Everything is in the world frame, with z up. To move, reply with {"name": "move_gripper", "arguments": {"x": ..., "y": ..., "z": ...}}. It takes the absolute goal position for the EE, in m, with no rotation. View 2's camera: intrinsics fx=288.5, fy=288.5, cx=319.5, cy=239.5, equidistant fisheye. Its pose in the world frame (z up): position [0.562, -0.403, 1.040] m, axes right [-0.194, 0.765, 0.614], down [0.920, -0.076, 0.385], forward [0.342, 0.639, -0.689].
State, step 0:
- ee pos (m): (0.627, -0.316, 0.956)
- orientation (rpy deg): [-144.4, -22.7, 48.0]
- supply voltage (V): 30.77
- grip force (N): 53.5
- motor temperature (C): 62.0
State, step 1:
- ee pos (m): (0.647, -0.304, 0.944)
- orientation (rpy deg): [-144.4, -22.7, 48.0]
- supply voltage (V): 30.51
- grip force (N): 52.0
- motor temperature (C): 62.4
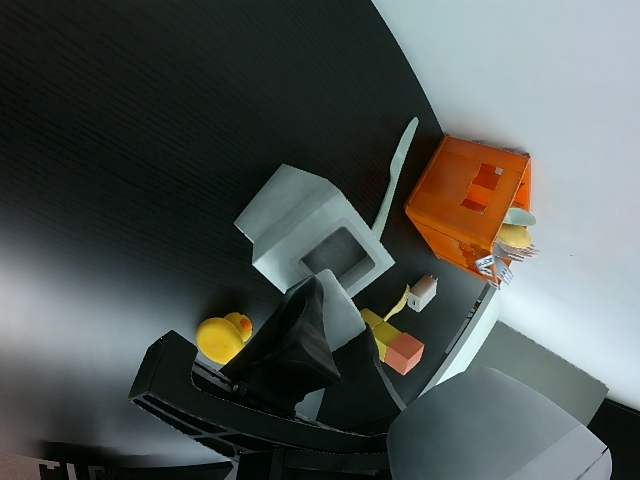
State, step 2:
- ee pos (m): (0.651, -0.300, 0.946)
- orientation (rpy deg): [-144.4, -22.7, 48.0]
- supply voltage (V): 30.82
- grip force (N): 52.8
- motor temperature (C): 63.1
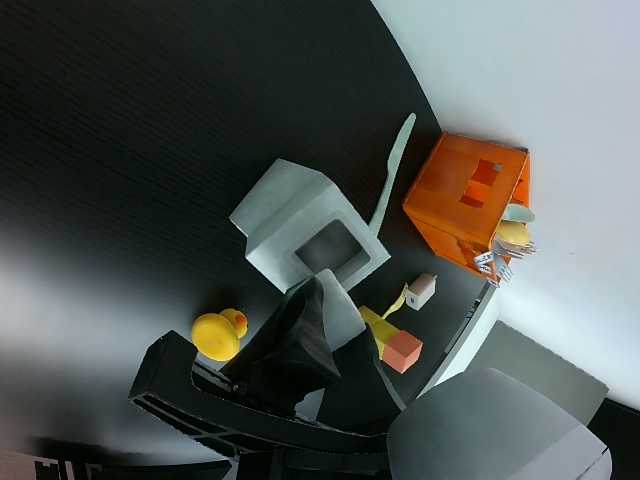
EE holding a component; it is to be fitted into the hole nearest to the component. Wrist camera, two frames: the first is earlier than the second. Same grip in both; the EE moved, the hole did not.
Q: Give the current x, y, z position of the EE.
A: (0.651, -0.300, 0.946)
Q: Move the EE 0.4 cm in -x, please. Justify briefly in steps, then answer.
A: Now at (0.651, -0.300, 0.946)
Move by (-0.004, 0.000, 0.000)
x: 0.651 - 0.004 = 0.647
y: -0.300 + 0.000 = -0.300
z: 0.946 + 0.000 = 0.946
Answer: {"name": "move_gripper", "arguments": {"x": 0.647, "y": -0.300, "z": 0.946}}
